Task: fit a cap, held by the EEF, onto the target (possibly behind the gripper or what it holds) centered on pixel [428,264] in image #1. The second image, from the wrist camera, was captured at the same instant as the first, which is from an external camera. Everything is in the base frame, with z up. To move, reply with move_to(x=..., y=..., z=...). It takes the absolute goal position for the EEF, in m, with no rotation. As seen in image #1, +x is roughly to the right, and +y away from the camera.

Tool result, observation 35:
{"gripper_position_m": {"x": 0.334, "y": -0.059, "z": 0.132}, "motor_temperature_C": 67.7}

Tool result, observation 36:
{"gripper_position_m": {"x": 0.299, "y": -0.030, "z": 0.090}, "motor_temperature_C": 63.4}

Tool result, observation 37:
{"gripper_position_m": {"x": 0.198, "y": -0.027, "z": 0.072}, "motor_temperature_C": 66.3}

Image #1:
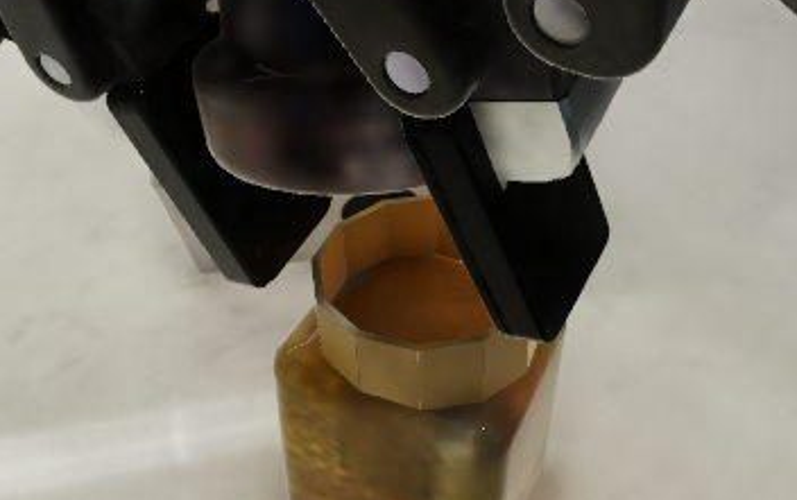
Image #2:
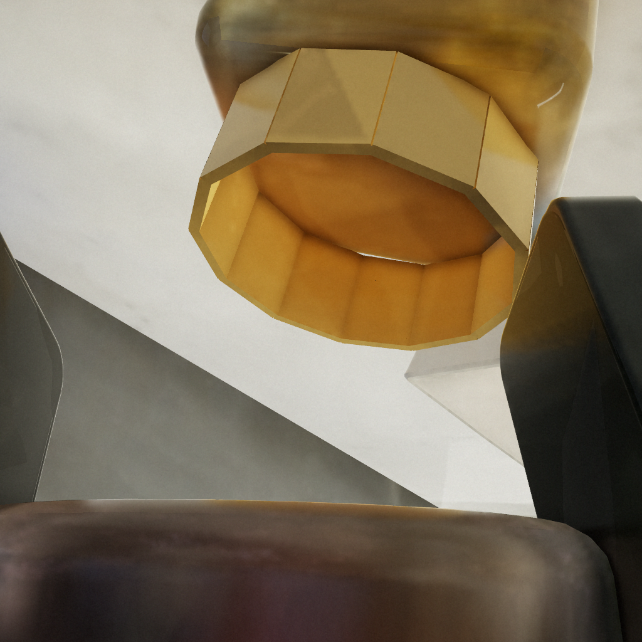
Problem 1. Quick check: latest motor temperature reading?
66.3 C
